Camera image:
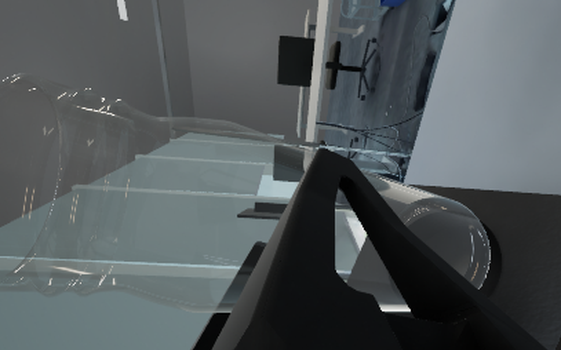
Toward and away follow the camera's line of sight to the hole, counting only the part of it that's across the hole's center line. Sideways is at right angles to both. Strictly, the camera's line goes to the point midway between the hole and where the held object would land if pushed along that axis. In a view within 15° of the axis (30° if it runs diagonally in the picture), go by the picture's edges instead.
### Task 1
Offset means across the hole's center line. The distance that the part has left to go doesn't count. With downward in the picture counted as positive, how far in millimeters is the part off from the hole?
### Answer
-2.9 mm
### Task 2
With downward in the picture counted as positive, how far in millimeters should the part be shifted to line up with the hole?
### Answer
+2.9 mm
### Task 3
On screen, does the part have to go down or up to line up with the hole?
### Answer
Down
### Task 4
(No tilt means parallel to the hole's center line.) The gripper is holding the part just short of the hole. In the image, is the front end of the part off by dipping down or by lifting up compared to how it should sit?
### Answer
up
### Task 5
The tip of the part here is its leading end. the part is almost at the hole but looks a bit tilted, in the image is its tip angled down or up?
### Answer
its tip is angled up.
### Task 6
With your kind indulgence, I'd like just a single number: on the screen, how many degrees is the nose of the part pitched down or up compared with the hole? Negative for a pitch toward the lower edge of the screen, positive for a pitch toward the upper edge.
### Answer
+12.4°
